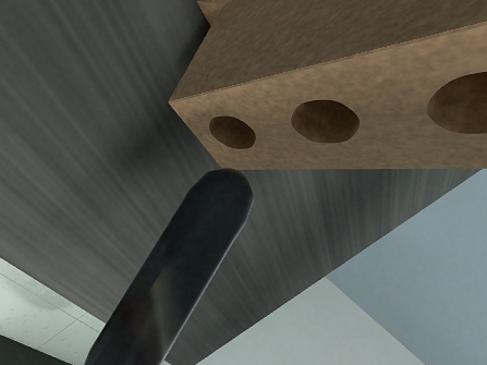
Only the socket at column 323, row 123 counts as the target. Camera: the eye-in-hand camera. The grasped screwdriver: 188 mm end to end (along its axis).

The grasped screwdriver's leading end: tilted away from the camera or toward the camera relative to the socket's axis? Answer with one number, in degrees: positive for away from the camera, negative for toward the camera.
-1
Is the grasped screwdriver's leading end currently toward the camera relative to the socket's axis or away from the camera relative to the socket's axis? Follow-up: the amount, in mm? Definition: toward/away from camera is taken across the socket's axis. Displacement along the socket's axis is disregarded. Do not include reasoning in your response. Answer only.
toward, 8.2 mm
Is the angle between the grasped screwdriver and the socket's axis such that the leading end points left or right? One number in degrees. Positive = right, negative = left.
4
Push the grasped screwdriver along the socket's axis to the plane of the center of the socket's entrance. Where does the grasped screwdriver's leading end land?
(280, 89)
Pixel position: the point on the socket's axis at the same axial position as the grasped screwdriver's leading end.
(283, 207)
